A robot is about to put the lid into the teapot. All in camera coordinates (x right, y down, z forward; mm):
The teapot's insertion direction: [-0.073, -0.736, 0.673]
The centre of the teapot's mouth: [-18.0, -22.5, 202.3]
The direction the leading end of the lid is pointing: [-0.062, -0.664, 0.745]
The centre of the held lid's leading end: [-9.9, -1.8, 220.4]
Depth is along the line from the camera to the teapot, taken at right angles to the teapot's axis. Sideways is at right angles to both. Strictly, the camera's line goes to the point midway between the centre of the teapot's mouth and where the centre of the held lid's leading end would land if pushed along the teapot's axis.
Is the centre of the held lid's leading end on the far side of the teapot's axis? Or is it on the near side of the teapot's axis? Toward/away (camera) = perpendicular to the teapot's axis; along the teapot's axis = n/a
Far side
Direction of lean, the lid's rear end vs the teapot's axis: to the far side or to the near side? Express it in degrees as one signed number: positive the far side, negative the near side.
-6
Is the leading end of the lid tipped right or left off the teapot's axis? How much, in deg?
Right, 1 degree
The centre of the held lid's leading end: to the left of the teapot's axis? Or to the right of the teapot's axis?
Right
